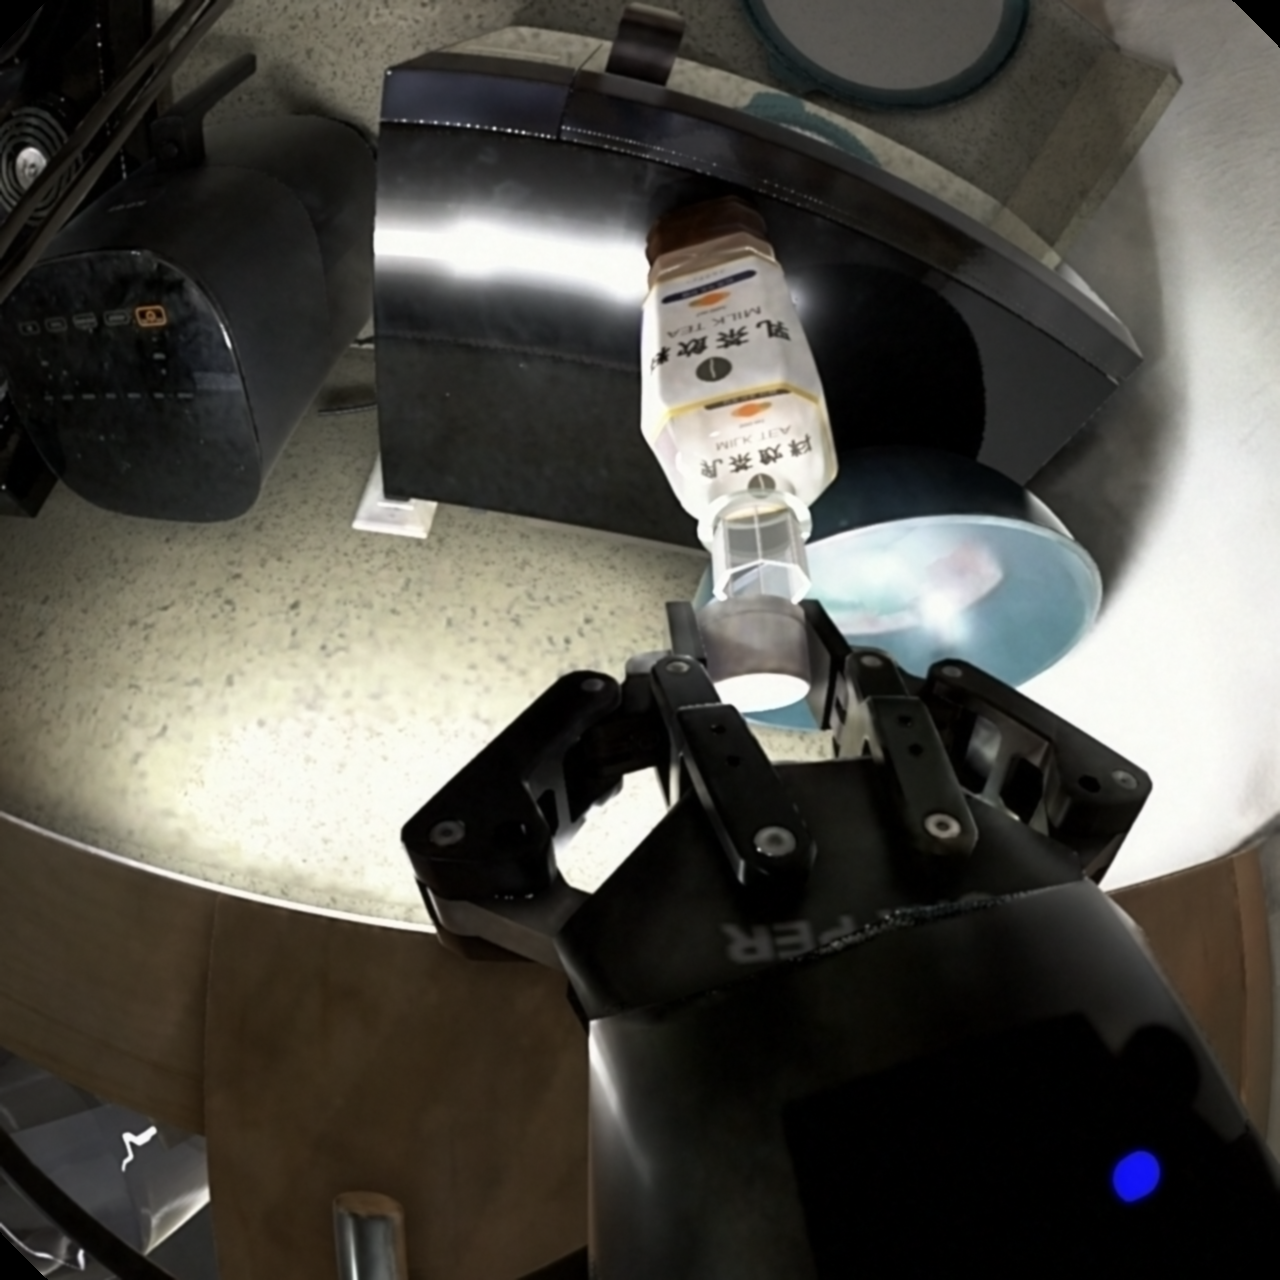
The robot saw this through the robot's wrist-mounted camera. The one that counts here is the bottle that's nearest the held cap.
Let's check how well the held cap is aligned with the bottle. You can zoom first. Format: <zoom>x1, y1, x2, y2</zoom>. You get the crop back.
<zoom>630, 500, 870, 740</zoom>
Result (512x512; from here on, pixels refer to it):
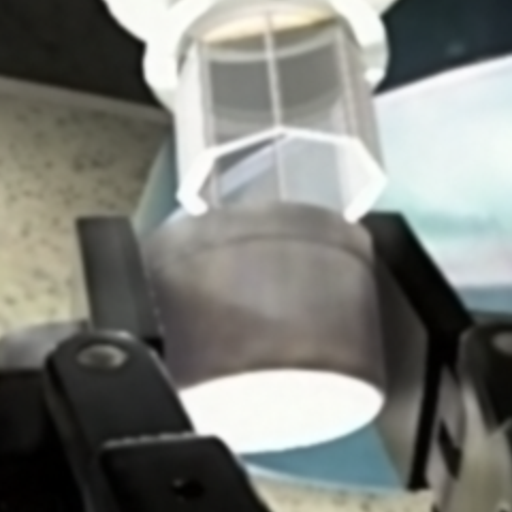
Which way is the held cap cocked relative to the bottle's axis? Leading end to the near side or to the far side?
Near side
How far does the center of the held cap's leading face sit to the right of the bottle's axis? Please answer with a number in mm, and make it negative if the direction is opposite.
-5.1
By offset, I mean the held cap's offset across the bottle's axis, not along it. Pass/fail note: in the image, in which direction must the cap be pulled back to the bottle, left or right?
Right
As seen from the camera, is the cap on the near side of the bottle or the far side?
far
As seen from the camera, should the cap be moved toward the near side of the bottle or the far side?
near
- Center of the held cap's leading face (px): [249, 253]
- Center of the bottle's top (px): [283, 188]
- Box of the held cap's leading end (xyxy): [127, 199, 371, 300]
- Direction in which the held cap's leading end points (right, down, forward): [-0.02, -0.92, 0.38]
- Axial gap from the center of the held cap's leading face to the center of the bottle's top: 6.1 mm
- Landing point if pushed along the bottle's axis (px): [246, 214]
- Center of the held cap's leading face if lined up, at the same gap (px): [287, 228]
